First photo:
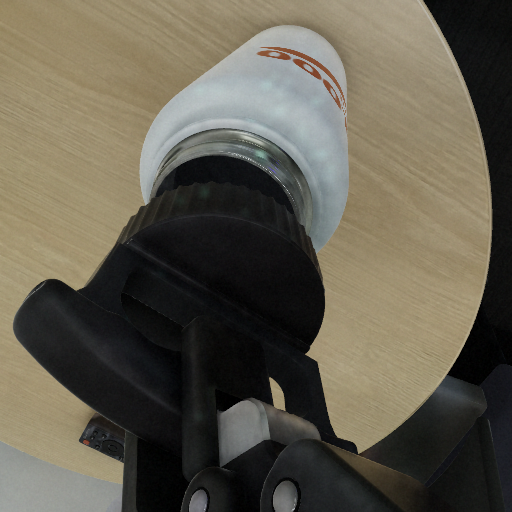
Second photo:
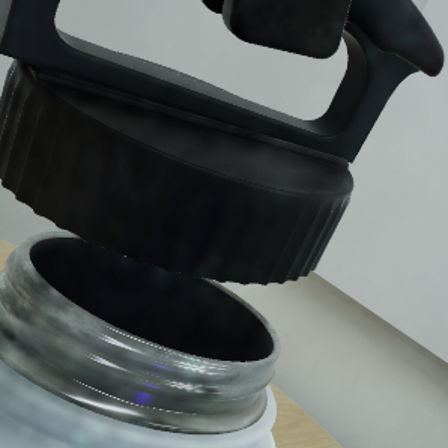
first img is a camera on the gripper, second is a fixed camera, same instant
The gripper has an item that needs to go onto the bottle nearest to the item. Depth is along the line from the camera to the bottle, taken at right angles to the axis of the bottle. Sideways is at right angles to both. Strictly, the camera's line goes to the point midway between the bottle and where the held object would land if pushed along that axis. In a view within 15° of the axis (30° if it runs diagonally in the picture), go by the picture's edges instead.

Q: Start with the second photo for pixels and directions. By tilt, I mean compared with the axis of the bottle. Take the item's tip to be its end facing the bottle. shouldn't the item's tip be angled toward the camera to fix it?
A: yes
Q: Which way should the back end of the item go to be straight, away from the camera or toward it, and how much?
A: Away from the camera, 9 degrees.
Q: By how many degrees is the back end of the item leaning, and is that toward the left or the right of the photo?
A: 6°, toward the left.
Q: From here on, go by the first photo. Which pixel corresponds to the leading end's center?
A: x=216, y=273
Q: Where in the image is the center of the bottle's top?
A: x=223, y=226
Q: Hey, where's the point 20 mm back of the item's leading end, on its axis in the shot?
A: x=213, y=311
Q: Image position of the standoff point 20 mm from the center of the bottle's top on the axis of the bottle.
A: x=209, y=255
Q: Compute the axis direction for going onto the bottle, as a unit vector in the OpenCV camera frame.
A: [0.16, -0.52, 0.84]
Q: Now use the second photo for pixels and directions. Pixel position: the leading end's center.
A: x=171, y=203
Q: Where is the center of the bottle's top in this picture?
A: x=164, y=295
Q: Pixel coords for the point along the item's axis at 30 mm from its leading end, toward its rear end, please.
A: x=219, y=76
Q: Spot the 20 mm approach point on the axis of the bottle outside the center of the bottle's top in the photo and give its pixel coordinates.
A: x=206, y=217
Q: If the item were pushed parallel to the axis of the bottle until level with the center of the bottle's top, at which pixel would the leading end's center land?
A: x=131, y=278
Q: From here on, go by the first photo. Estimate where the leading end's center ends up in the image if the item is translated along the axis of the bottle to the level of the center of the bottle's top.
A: x=228, y=244
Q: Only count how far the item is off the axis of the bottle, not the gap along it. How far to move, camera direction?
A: 6.2 mm toward the camera.
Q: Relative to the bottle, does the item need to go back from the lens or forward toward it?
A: Forward toward the lens, 6.2 mm.
